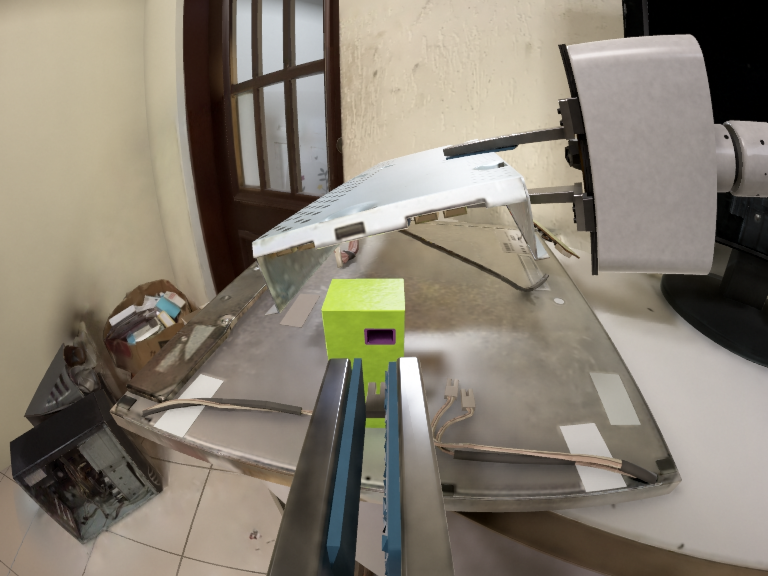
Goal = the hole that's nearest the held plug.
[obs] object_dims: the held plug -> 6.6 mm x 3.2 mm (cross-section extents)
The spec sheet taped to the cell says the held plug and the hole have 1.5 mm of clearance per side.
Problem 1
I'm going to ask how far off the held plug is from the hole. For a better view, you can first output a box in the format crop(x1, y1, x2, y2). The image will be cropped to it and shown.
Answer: crop(280, 290, 440, 450)
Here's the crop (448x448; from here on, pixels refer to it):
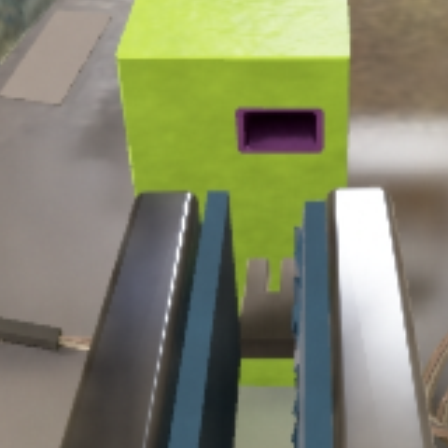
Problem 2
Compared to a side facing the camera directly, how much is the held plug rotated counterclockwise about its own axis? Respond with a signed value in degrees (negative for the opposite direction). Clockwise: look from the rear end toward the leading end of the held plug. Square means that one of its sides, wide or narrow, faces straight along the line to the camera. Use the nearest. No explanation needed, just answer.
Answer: 6
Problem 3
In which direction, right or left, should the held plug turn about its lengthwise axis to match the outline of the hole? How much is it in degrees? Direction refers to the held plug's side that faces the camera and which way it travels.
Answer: right, 1 deg
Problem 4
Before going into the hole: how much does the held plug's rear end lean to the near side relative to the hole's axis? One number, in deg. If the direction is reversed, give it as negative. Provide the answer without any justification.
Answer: 3
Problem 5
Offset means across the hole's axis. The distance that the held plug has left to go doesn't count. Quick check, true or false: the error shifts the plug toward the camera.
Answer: False
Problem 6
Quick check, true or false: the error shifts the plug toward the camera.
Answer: False
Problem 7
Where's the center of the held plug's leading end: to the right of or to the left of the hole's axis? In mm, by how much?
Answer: right, 0.5 mm
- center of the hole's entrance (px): (280, 130)
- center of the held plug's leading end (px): (276, 267)
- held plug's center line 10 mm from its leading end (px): (271, 329)
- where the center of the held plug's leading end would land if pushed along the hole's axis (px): (282, 144)
